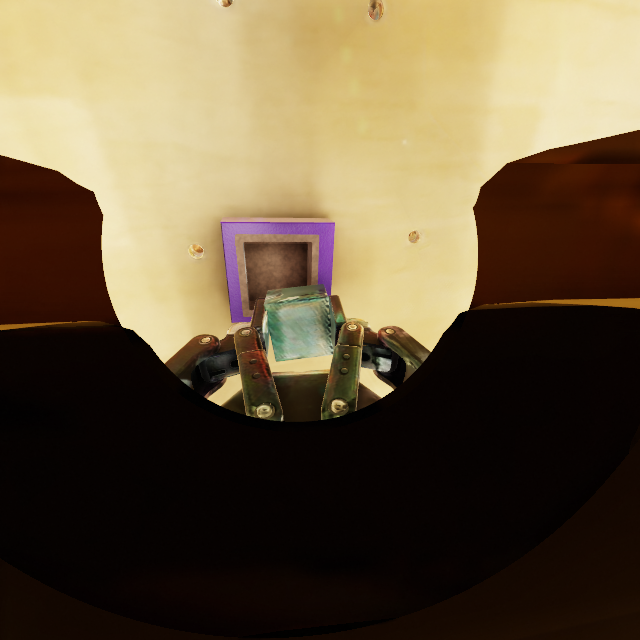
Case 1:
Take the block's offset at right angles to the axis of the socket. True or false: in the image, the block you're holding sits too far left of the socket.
False

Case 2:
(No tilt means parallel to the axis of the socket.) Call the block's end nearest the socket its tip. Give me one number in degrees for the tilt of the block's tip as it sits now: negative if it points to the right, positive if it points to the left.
-6.9°

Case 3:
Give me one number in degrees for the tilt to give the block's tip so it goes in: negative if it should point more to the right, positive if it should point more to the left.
+6.9°

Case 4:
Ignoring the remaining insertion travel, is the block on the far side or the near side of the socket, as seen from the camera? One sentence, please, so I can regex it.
It is on the far side.

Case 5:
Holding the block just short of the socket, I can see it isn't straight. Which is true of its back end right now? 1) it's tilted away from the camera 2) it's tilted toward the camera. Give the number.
2

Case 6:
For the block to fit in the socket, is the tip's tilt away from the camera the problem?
Yes

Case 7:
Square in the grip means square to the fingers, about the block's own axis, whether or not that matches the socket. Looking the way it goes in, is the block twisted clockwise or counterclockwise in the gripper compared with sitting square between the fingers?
It's twisted counterclockwise in the gripper.

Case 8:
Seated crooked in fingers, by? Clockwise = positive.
-5.7°

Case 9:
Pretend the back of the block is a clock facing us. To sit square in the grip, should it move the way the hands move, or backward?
It should move the way the hands move, 5.7°.

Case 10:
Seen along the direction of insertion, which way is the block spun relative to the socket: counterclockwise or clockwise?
It's spun counterclockwise.

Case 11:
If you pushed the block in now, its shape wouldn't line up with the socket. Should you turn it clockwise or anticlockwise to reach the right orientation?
Turn it clockwise.
